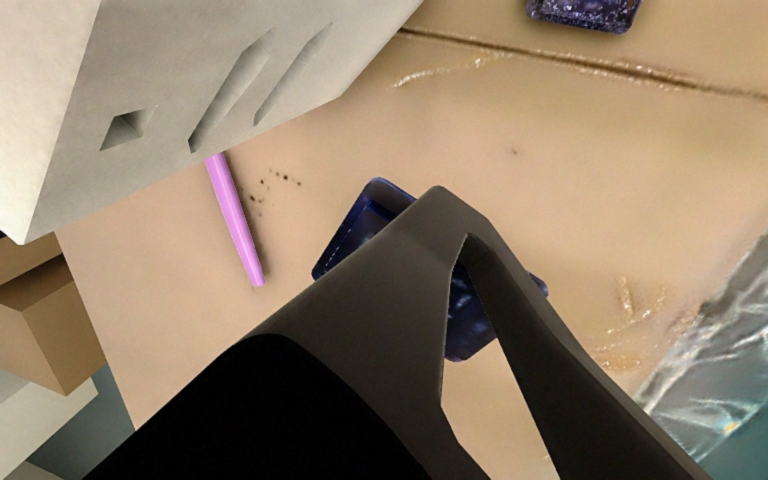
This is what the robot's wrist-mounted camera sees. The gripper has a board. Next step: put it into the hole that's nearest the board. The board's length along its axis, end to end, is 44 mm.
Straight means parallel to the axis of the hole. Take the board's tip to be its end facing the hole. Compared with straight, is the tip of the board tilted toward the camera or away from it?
The tip is tilted 4° away from the camera.
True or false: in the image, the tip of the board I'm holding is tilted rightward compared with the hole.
False
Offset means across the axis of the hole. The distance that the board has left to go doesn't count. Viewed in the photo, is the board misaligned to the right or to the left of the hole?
Left
